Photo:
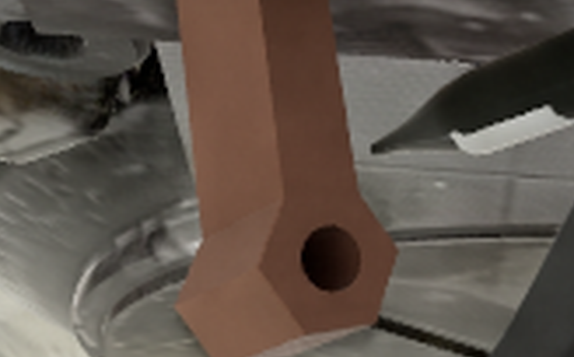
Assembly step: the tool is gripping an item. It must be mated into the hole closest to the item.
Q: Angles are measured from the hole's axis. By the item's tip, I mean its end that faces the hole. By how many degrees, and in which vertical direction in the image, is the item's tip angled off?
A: 4° up
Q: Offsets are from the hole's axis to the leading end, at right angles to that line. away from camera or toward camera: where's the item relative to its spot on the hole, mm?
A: toward camera, 2.1 mm
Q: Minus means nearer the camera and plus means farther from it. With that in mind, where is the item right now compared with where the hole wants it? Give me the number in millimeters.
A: -2.1 mm
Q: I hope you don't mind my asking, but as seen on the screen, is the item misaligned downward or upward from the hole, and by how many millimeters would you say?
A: Upward, 9.3 mm
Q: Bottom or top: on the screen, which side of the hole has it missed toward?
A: top
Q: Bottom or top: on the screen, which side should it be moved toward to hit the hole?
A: bottom
